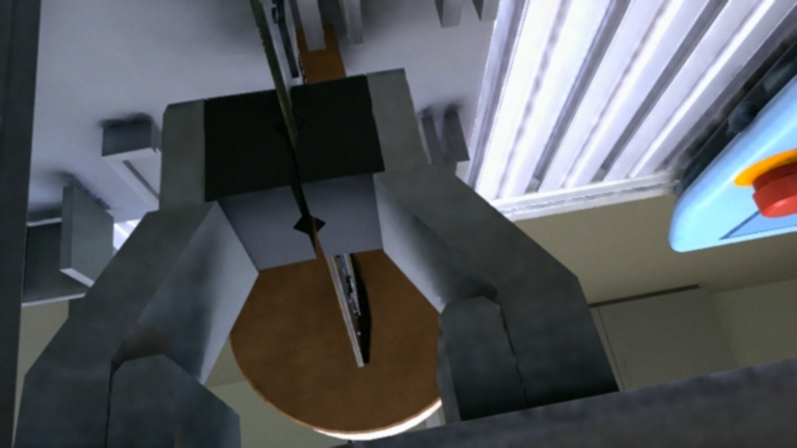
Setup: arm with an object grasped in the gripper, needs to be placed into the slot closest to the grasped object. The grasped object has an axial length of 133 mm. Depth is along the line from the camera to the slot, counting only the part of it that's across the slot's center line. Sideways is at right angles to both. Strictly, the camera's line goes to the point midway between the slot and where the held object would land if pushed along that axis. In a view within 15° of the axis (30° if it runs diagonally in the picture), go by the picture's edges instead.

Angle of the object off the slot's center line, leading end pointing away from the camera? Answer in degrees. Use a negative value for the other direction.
-14

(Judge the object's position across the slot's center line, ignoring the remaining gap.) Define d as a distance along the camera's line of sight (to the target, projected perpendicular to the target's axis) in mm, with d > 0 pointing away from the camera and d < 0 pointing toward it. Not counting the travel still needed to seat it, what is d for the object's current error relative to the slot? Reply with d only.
-4.1

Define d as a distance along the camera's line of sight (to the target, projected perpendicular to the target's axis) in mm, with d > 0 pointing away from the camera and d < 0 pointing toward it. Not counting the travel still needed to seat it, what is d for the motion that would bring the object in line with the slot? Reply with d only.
4.1

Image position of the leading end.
(353, 308)

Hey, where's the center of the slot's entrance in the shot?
(354, 298)

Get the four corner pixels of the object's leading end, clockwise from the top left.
(344, 258), (348, 258), (363, 365), (358, 366)

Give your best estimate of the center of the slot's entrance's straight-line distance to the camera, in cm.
14.7 cm

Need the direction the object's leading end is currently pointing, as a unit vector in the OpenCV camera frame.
[0.07, 0.60, 0.80]

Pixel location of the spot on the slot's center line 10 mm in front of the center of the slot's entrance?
(350, 286)

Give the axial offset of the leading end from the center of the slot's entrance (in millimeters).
6.1 mm

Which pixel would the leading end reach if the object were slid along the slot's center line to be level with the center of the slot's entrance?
(355, 315)

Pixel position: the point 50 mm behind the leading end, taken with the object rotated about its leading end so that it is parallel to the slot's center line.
(324, 230)

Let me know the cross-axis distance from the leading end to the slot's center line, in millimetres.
4.3 mm
